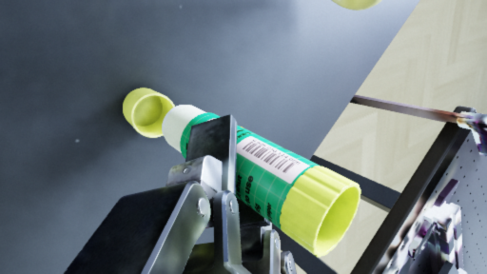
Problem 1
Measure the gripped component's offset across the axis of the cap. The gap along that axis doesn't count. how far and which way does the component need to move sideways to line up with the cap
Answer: 7.1 mm left
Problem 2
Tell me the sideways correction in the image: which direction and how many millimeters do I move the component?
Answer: Left, 7.1 mm
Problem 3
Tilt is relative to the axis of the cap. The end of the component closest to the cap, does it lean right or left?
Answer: It leans left.
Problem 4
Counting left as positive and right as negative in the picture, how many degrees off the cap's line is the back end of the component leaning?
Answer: -10°
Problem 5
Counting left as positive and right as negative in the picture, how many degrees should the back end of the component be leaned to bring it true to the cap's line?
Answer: 10°
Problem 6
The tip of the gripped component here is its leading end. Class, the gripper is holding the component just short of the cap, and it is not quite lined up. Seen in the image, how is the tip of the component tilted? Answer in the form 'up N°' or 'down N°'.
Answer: up 7°
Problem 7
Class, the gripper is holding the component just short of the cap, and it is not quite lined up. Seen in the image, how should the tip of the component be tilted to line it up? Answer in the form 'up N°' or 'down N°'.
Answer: down 7°
